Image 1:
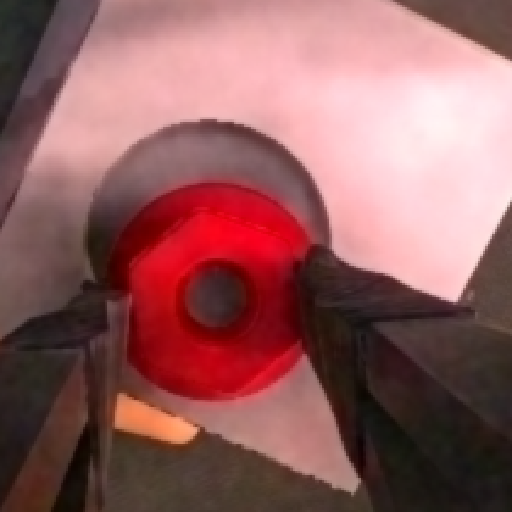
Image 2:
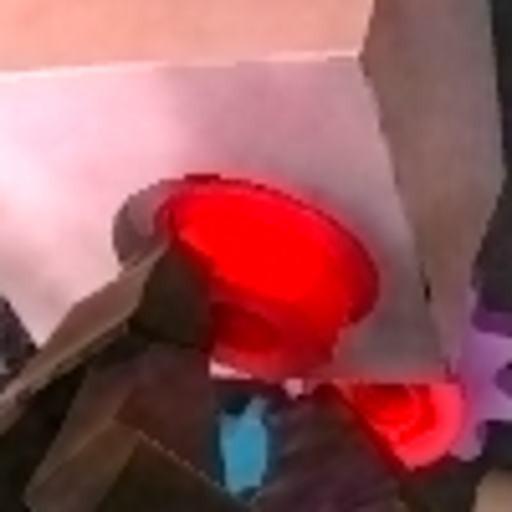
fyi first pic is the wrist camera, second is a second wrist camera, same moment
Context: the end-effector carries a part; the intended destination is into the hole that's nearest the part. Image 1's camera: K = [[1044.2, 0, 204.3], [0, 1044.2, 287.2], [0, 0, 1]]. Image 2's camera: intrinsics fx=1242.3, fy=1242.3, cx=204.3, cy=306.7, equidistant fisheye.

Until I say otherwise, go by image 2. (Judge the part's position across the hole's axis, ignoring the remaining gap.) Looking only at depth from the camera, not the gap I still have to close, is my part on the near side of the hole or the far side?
It's on the near side.
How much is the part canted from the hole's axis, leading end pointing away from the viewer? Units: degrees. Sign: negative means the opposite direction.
-4.7
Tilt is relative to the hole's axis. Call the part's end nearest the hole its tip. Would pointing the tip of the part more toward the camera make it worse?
Yes
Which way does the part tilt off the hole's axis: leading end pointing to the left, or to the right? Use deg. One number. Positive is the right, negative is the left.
3.8
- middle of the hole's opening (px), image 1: (207, 245)
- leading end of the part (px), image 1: (213, 292)
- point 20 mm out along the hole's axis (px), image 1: (211, 271)
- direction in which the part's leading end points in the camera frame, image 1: [-0.03, -0.11, 0.99]
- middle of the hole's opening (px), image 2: (237, 264)
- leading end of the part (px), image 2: (265, 257)
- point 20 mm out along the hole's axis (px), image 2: (204, 376)
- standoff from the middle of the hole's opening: 2 mm
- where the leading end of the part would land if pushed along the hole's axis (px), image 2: (268, 247)
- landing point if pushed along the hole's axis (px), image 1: (213, 289)
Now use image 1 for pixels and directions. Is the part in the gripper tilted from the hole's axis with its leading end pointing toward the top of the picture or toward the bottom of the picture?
down
